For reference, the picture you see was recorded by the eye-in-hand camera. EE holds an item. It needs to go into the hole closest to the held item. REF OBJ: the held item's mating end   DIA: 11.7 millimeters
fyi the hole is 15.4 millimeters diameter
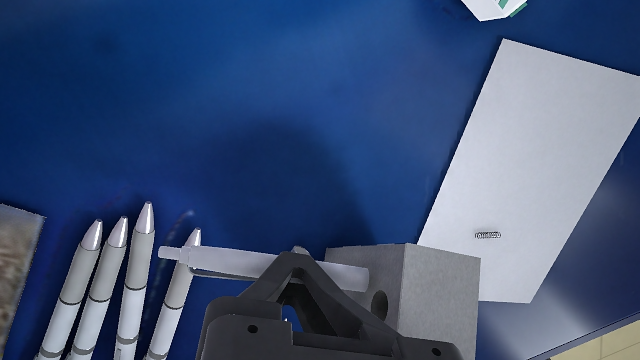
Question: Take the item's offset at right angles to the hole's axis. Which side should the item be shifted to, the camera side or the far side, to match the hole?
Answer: The camera side, 12.5 mm.
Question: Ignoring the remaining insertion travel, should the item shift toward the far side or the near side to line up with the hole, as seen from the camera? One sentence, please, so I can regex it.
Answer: It should shift toward the near side.
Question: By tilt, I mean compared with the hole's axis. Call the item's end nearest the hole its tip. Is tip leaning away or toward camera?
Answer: toward
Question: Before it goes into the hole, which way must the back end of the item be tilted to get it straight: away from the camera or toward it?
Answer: The back end must be tilted 10° toward the camera.
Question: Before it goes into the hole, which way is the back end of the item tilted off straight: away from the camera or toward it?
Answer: The back end is tilted 10° away from the camera.
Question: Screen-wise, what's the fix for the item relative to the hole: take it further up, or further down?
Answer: Take it further down on the screen.
